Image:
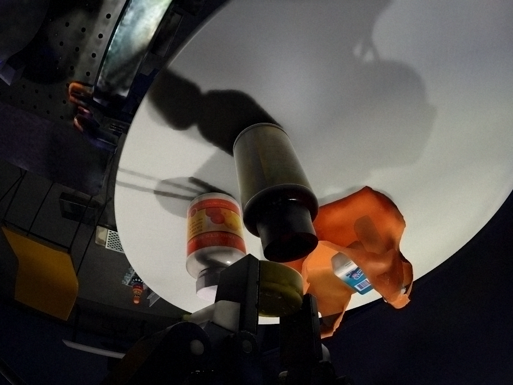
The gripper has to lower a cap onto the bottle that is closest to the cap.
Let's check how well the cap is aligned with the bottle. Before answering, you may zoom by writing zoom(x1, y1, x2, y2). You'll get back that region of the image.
zoom(130, 165, 350, 385)
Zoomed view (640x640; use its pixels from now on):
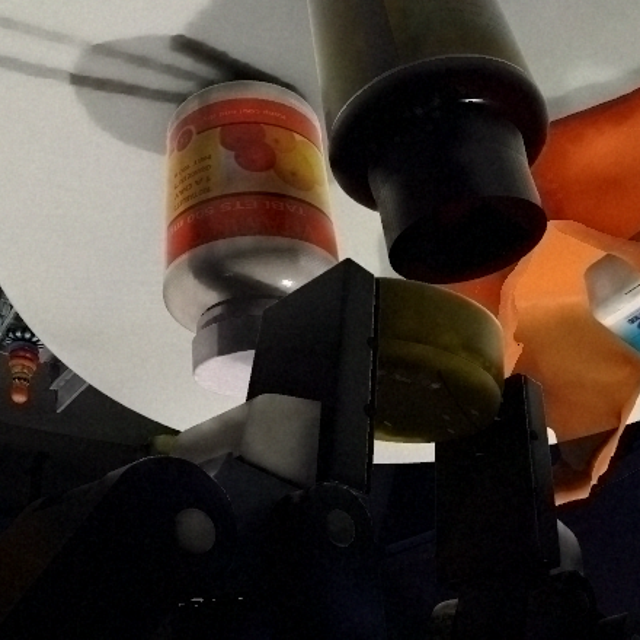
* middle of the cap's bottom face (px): (394, 334)
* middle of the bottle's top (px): (469, 244)
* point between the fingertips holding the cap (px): (412, 346)
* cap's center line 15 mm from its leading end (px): (383, 408)
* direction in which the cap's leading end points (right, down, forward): [0.15, -0.67, 0.73]

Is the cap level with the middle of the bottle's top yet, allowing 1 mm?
no
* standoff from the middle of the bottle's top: 16.9 mm
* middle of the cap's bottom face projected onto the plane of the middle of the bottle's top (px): (379, 256)

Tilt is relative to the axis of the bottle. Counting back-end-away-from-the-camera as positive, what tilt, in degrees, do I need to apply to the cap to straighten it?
6 degrees

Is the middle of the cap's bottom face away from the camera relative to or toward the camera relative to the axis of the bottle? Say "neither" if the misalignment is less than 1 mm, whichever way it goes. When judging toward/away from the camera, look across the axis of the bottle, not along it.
toward

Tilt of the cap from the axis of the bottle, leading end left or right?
right

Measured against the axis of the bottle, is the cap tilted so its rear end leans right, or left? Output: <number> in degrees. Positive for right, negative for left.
-17
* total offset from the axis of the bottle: 18.1 mm
